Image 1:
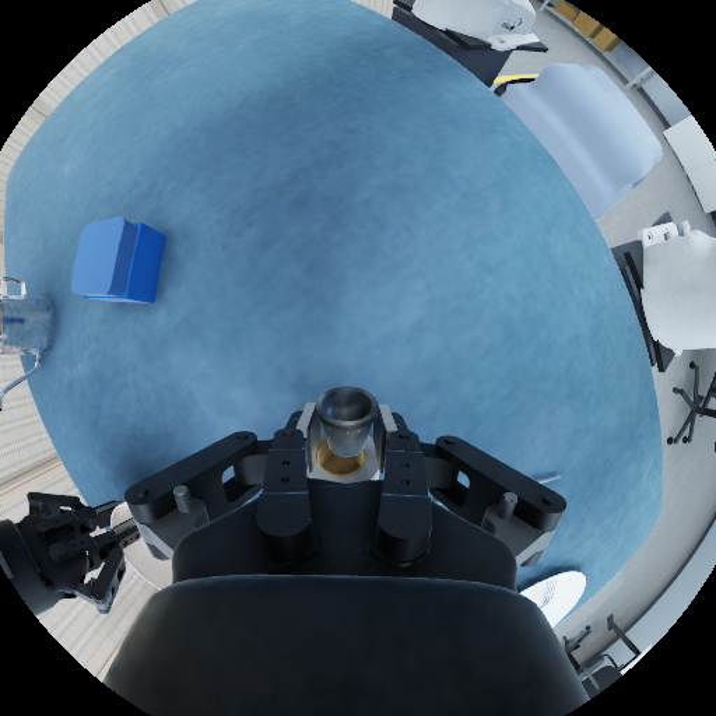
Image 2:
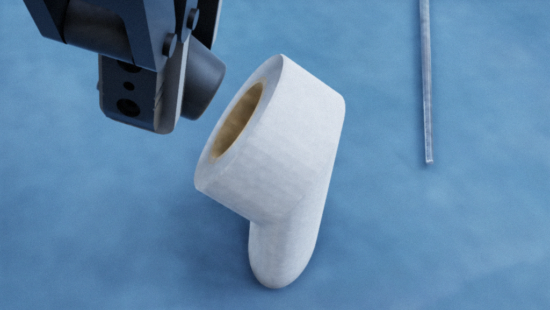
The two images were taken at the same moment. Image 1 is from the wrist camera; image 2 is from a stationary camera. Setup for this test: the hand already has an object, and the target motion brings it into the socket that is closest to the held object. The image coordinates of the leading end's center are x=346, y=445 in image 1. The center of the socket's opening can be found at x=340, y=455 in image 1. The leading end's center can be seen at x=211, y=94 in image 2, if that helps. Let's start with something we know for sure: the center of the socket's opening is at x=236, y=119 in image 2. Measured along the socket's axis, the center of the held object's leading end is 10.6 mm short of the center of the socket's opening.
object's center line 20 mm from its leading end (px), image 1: x=347, y=420
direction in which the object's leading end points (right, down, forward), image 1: [-0.03, 0.87, 0.50]
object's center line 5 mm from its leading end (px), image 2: x=197, y=85
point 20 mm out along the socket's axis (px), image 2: x=182, y=84
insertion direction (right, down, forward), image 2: [0.80, 0.51, 0.30]
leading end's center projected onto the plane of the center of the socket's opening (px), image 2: x=239, y=112
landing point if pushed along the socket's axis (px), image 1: x=346, y=455
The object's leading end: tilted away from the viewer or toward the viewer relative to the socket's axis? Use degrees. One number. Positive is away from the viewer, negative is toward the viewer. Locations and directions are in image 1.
-4
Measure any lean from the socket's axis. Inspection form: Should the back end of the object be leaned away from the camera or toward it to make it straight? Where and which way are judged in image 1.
The back end should be leaned 4° toward the camera.
